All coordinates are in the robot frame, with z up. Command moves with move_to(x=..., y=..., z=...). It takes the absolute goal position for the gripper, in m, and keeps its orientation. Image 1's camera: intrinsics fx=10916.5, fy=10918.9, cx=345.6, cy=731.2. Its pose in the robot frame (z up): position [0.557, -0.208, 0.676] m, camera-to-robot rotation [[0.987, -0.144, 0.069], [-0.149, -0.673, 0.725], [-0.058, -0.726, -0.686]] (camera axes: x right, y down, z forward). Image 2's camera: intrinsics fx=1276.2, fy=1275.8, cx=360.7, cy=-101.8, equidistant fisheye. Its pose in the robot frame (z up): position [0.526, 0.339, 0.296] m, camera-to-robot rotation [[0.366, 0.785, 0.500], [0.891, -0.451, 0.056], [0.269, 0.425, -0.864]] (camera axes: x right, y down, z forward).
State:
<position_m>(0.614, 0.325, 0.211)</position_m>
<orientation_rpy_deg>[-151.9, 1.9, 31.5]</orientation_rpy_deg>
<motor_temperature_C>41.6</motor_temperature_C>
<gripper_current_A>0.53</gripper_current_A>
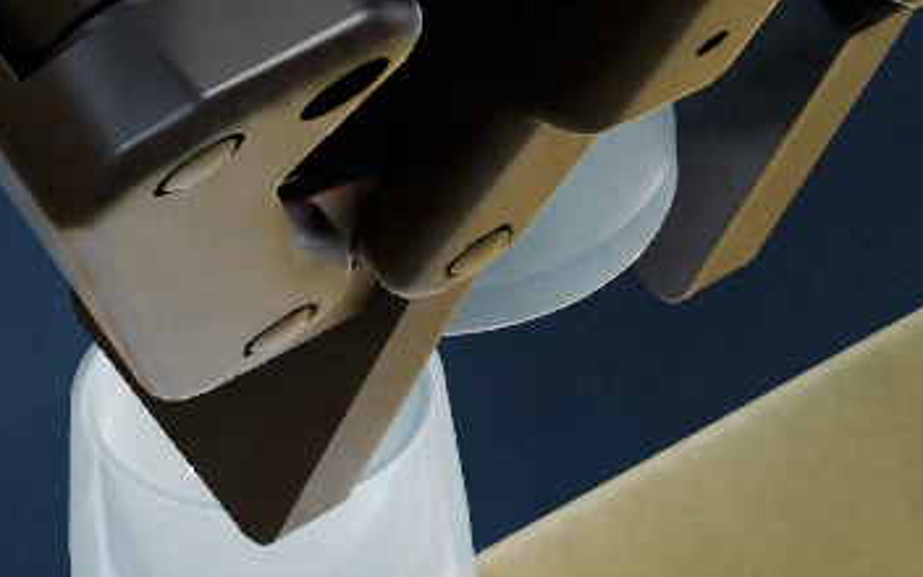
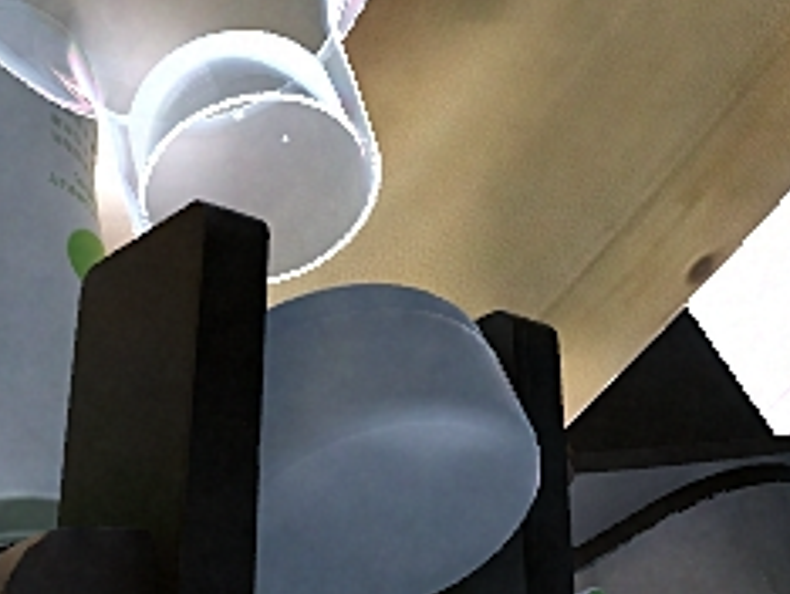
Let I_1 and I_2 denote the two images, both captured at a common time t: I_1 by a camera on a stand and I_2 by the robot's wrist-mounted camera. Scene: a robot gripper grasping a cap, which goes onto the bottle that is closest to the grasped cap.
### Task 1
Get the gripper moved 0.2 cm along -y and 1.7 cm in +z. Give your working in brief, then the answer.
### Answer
Now at (0.614, 0.325, 0.211)
Move by (0.000, -0.002, 0.017)
x: 0.614 + 0.000 = 0.614
y: 0.325 - 0.002 = 0.323
z: 0.211 + 0.017 = 0.228
Answer: move_to(x=0.614, y=0.323, z=0.228)
